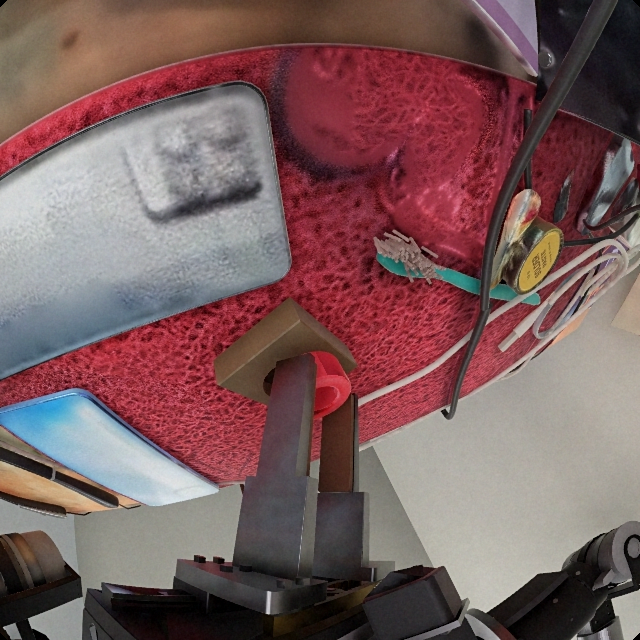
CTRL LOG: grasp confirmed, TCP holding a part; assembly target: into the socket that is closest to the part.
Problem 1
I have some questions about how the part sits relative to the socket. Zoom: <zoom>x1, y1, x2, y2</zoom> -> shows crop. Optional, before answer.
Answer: <zoom>230, 260, 390, 420</zoom>
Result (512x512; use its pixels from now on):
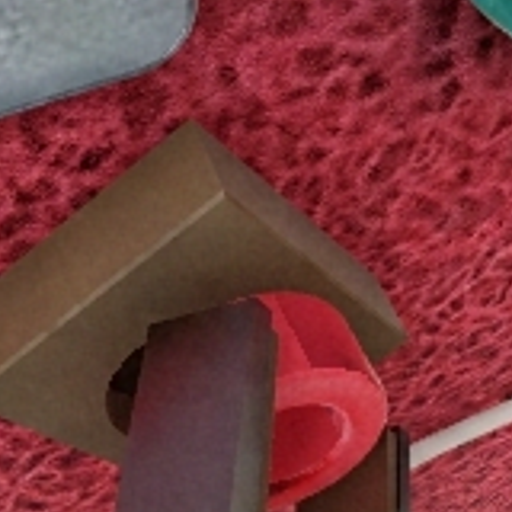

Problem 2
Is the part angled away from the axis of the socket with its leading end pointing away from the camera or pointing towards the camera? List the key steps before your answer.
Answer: Leading end at [247, 367]
10 mm back along its center line: [272, 419]
If it were straight, that would be at [270, 422]
The difference has a component of 2.1 px towards the camera
At about 3.63 px/mm, that's 2.1 / 3.63 = 0.6 mm
Its tail end leans asin(0.6 / 10) = 3° that way, so its leading end points away from the camera
Answer: away

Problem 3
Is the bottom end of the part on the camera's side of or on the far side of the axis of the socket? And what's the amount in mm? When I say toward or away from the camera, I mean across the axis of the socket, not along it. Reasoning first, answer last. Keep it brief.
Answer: Leading end at [247, 367], socket at [209, 382]
Gap along the axis ≈ 1.5 mm
Pushed straight in, it lands at [244, 359]
Its miss has a component of 9.2 px towards the camera
Scale that way ≈ 3.82 px/mm
Offset = 9.2 / 3.82 = 2.4 mm
Answer: camera's side, 2.4 mm

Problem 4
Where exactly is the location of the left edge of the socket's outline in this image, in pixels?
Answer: [109, 421]

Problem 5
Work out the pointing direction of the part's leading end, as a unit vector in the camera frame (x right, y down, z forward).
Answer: [-0.36, -0.61, 0.71]

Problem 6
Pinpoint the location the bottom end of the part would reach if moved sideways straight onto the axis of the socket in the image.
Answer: [212, 390]
